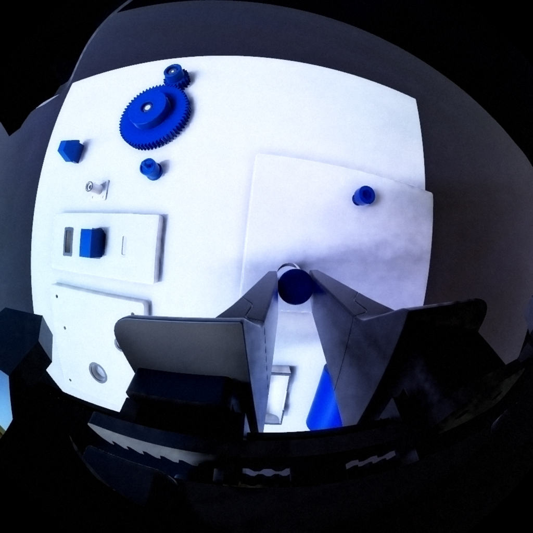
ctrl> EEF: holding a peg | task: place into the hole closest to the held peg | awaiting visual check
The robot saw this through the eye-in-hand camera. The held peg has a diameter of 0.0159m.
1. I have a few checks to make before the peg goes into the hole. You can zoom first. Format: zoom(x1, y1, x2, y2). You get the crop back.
zoom(240, 230, 340, 330)
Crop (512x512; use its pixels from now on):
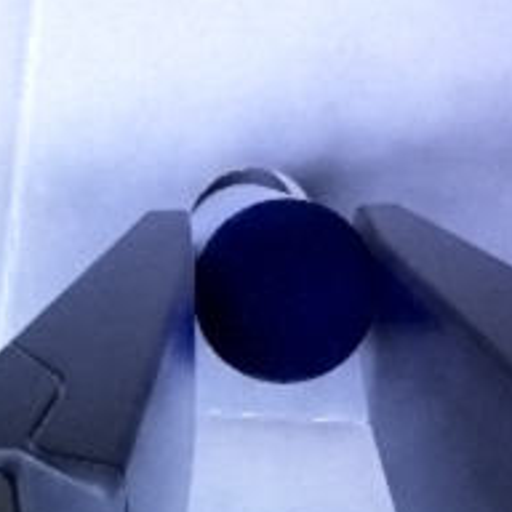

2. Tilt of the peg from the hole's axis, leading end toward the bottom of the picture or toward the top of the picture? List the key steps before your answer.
Leading end at (245, 247)
30 mm back along its center line: (266, 270)
If it were straight, that would be at (288, 286)
The difference has a component of 16.2 px toward the top of the picture
At about 9.8 px/mm, that's 16.2 / 9.8 = 1.7 mm
Its tail end leans asin(1.7 / 30) = 3° that way, so its leading end points toward the bottom of the picture
Answer: Down

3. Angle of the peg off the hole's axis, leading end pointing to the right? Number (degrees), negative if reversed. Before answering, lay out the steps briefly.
Leading end at (245, 247)
30 mm back along its center line: (266, 270)
If it were straight, that would be at (288, 286)
The difference has a component of 22.0 px to the left
At about 9.77 px/mm, that's 22.0 / 9.77 = 2.3 mm
Its tail end leans asin(2.3 / 30) = 4° that way, so its leading end points to the right
Answer: 4

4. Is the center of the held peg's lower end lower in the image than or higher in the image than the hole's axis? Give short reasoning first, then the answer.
Leading end at (245, 247), hole at (253, 233)
Gap along the axis ≈ 3.6 mm
Pushed straight in, it lands at (241, 243)
Its miss has a component of 10.3 px toward the bottom of the picture
Scale that way ≈ 7.7 px/mm
Offset = 10.3 / 7.7 = 1.3 mm
Answer: Lower
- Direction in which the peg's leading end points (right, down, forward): [0.02, -0.03, 1.00]
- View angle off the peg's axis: 6 deg
